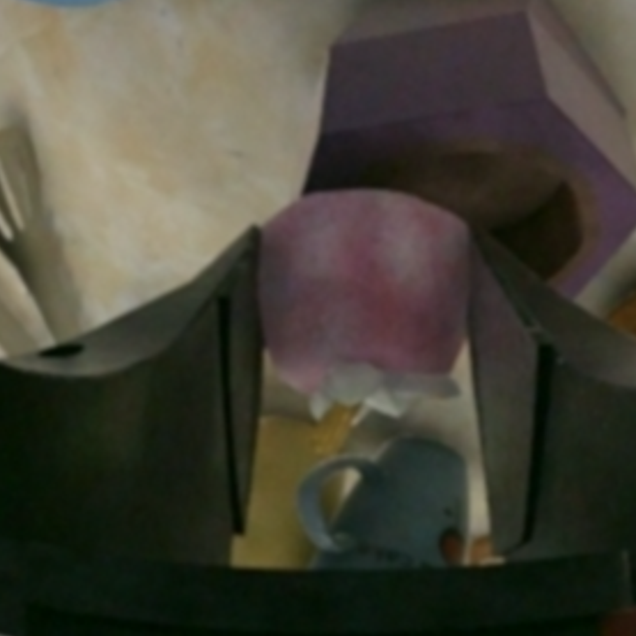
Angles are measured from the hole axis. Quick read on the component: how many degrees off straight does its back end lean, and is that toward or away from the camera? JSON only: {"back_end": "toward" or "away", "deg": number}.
{"back_end": "away", "deg": 6}

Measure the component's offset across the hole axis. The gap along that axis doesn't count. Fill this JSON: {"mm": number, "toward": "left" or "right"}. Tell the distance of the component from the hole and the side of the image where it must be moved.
{"mm": 23.6, "toward": "right"}
